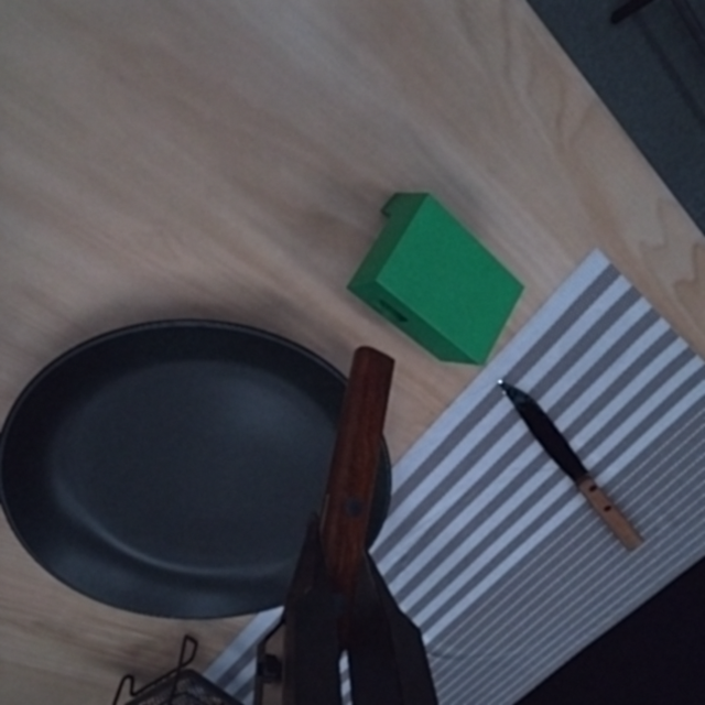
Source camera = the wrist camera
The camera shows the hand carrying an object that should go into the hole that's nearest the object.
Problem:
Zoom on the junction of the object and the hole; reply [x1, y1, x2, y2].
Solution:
[230, 270, 510, 550]
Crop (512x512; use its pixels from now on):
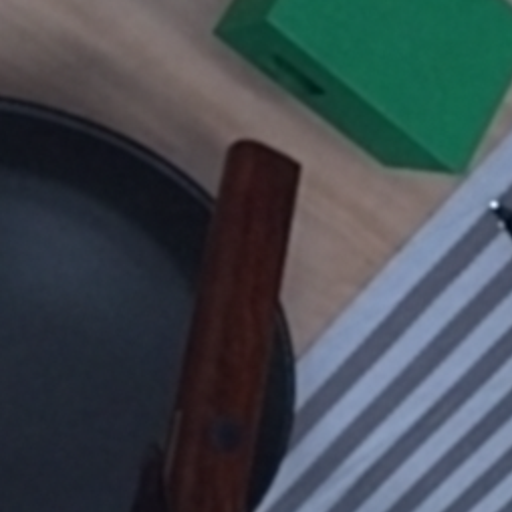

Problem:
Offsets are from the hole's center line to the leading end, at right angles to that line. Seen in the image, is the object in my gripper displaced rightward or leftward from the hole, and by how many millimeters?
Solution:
Rightward, 4.4 mm

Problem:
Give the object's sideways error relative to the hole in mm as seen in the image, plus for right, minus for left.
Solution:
+4.4 mm

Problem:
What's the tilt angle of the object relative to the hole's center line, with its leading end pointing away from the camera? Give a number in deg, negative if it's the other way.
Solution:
23.7

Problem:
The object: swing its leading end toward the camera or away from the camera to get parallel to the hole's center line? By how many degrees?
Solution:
Toward, 23.7 degrees

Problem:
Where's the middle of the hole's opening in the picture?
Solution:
[288, 73]

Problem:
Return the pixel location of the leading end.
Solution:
[262, 154]

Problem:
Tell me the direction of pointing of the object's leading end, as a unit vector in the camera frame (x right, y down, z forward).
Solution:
[0.18, -0.82, 0.55]

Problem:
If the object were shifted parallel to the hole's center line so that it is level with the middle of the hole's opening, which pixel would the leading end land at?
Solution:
[304, 84]

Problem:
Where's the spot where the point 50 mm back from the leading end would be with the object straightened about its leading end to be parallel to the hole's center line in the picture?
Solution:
[146, 352]

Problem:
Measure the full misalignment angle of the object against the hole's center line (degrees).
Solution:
28.4 degrees
